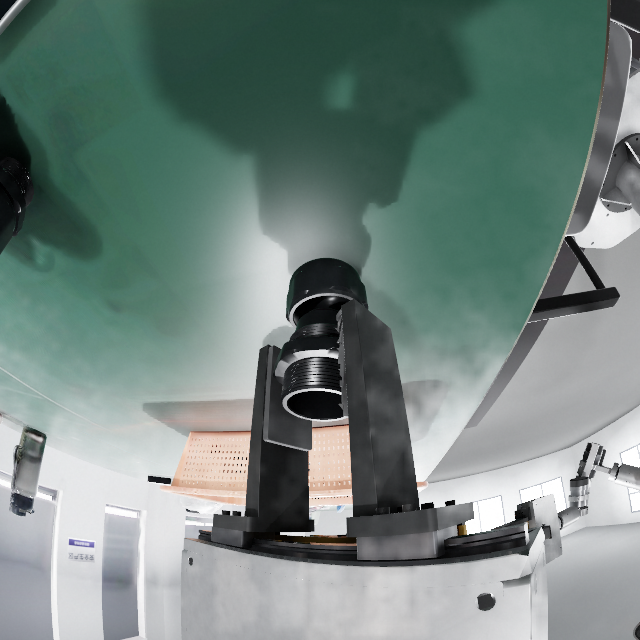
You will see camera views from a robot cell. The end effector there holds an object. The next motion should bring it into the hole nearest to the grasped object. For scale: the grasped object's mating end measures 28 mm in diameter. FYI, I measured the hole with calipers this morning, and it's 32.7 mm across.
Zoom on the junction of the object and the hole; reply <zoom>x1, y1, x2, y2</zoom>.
<zoom>210, 290, 390, 470</zoom>
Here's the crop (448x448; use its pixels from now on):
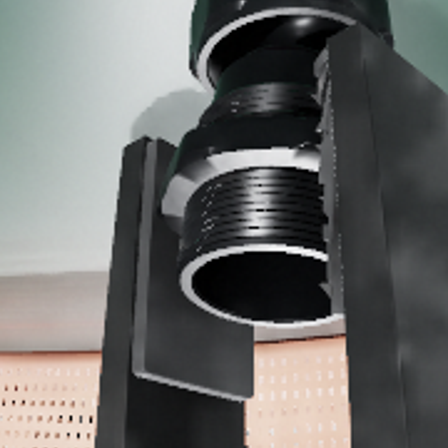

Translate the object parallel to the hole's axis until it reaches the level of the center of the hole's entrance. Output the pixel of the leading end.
(287, 68)

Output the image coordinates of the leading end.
(287, 78)

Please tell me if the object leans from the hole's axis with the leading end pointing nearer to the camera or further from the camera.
further

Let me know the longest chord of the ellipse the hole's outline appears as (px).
166 px

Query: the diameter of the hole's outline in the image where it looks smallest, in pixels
98 px

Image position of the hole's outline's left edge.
(208, 73)

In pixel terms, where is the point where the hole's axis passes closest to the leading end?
(292, 79)

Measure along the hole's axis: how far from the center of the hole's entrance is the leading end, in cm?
0.2 cm

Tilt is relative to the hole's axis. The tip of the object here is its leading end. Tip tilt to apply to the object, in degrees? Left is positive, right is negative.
+5°

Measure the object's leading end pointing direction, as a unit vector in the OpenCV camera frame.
[0.06, -0.75, 0.66]

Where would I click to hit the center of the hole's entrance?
(291, 69)
